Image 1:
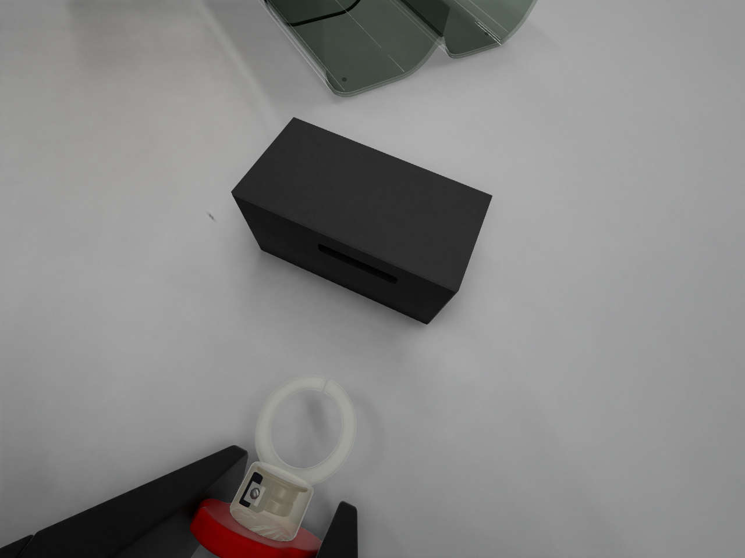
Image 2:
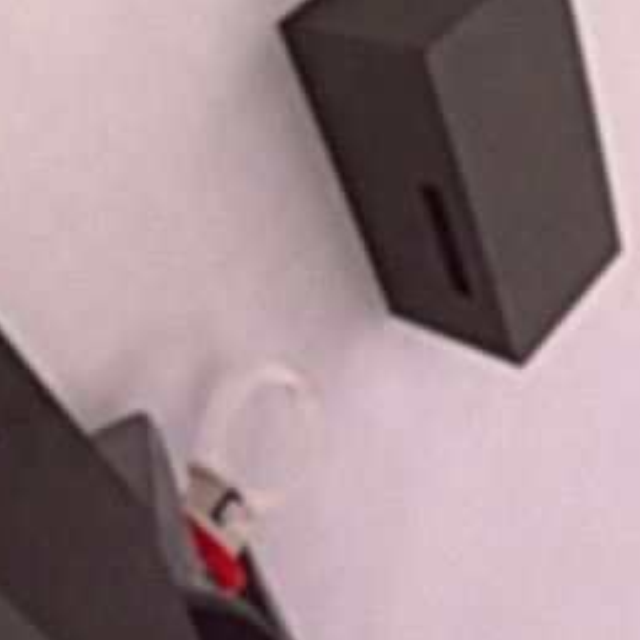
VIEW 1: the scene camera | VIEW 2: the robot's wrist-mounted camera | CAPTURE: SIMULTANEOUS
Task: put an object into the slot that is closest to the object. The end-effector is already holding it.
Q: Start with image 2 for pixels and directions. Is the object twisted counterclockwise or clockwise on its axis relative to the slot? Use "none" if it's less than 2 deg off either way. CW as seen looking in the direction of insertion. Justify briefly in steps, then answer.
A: Across its leading end, its midline runs from (291, 356) to (324, 406)
Matched to the slot, that would run from (295, 357) to (320, 405)
So it's rolled about 8° counterclockwise
Answer: Counterclockwise
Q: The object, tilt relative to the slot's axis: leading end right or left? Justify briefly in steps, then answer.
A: Leading end at (308, 381)
20 mm back along its center line: (228, 482)
If it were straight, that would be at (218, 475)
The difference has a component of 12.0 px right
At about 6.94 px/mm, that's 12.0 / 6.94 = 1.7 mm
Its tail end leans asin(1.7 / 20) = 5° that way, so its leading end points left
Answer: Left
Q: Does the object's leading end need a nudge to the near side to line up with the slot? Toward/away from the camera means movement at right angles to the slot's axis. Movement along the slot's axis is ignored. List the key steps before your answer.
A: Image 2: leading end at (308, 381), slot at (446, 241)
Image 1: leading end at (328, 378), slot at (356, 263)
Let g be the gap along the axis, d the offset away from image 2's camera, and s the offset to the right in image 2
s ≈ -0.2 mm
In image 2 it looks 29.3 mm out along the axis: 0.86 g + 0.5 d = 29.3
In image 1 it looks 7.1 mm across the axis (right is positive): 0.84 d + 0.54 s = 7.1
Solving: g = 29.1 mm, d = 8.6 mm
Answer: Yes
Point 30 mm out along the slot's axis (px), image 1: (300, 369)
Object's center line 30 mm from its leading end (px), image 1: (262, 522)
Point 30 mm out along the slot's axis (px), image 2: (319, 372)
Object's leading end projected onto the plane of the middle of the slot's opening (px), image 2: (426, 259)
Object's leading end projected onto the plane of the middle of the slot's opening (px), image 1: (375, 282)
